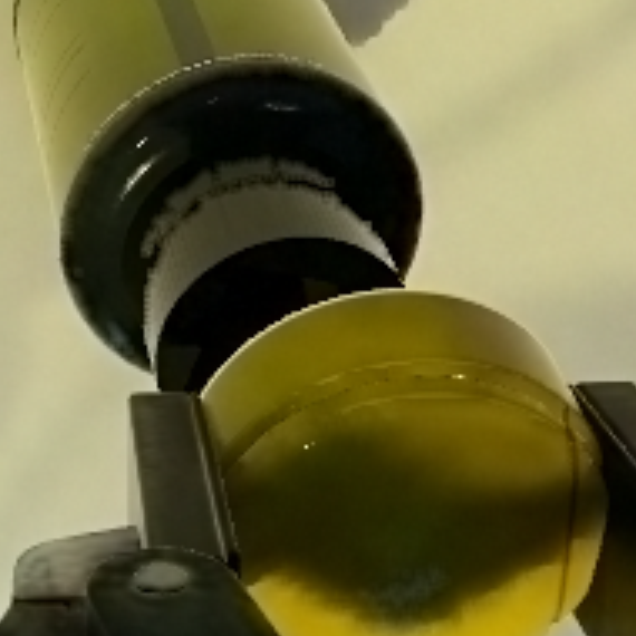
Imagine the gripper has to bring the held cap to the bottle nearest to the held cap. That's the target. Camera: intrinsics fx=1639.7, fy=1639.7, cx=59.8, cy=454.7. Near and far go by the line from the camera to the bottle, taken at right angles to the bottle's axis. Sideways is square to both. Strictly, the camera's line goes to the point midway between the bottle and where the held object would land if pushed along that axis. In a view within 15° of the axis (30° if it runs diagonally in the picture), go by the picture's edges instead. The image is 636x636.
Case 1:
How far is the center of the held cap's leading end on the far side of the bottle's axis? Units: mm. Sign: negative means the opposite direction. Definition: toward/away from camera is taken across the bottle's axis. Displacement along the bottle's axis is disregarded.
-9.0
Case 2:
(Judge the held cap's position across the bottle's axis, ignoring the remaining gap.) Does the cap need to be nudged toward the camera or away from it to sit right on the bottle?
Away from it
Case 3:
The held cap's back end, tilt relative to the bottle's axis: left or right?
left
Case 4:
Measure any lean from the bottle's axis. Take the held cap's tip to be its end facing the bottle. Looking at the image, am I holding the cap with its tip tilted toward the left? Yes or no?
No
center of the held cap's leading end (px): x=374, y=449
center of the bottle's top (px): x=285, y=351
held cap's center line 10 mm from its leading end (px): x=393, y=514
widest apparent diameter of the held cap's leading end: 393 px
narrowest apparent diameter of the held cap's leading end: 291 px
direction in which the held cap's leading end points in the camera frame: [-0.03, -0.64, 0.77]
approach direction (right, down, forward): [-0.11, -0.61, 0.78]
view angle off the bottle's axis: 37 deg
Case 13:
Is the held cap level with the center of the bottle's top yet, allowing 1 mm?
no
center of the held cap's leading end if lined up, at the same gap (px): x=351, y=525
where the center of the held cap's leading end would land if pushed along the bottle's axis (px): x=303, y=279
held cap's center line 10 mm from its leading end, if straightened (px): x=400, y=511
